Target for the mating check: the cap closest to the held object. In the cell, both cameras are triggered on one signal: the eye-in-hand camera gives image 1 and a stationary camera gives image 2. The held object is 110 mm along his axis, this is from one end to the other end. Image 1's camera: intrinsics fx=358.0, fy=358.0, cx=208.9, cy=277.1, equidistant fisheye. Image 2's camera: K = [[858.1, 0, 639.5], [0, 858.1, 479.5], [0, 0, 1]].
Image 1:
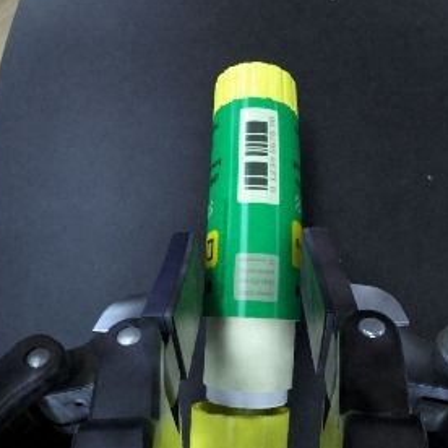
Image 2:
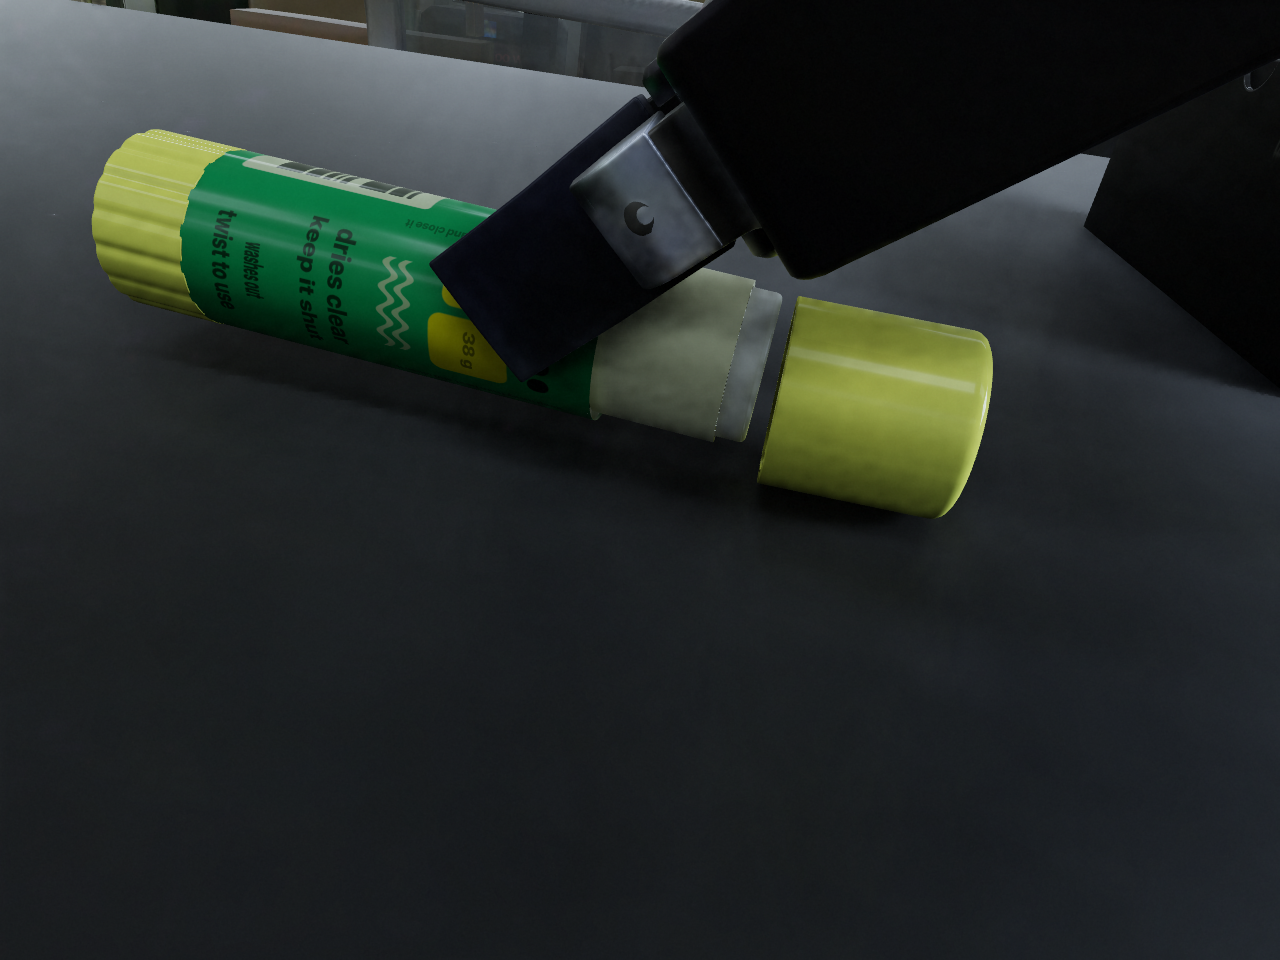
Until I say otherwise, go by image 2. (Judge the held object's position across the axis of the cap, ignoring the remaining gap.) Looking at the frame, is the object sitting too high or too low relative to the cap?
Too high
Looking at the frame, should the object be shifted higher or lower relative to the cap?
Lower
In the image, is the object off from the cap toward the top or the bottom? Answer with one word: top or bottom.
top
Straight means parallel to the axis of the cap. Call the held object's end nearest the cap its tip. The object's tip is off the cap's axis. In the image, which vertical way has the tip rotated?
Down
